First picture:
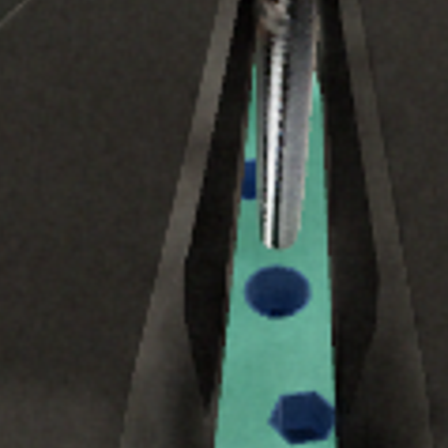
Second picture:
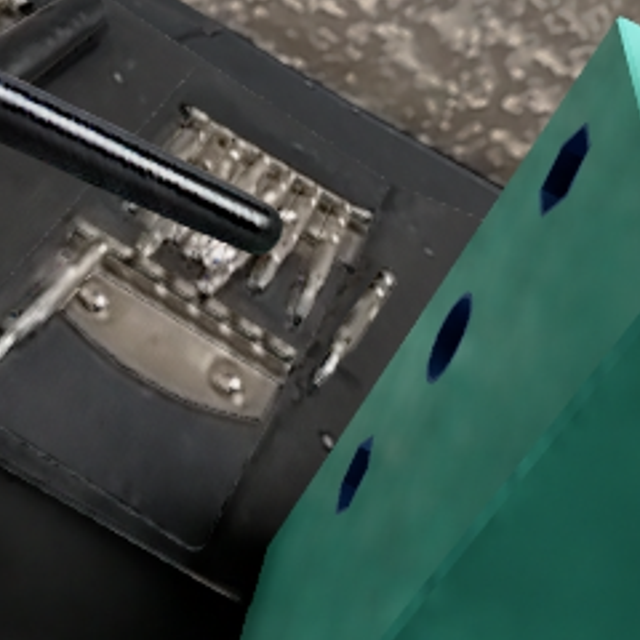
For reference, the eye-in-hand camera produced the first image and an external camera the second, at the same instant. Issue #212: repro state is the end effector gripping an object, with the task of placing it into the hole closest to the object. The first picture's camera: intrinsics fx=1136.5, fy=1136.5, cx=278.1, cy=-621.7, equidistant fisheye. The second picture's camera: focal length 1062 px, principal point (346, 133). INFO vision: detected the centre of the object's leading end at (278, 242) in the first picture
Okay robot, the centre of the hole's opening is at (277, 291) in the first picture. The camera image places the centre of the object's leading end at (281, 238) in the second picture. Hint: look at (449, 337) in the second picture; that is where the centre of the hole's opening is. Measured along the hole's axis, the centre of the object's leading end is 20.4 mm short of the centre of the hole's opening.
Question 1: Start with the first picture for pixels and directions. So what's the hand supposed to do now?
Move the object 2.5 mm further from the camera. Then push it straight in.
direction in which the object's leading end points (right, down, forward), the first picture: [-0.02, 0.97, 0.25]
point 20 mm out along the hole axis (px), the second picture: (276, 254)
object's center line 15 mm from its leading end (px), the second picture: (145, 175)
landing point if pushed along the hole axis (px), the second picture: (459, 324)
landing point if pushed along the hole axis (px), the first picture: (276, 304)

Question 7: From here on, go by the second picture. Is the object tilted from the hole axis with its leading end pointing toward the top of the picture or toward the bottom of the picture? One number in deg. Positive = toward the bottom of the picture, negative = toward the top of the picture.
0
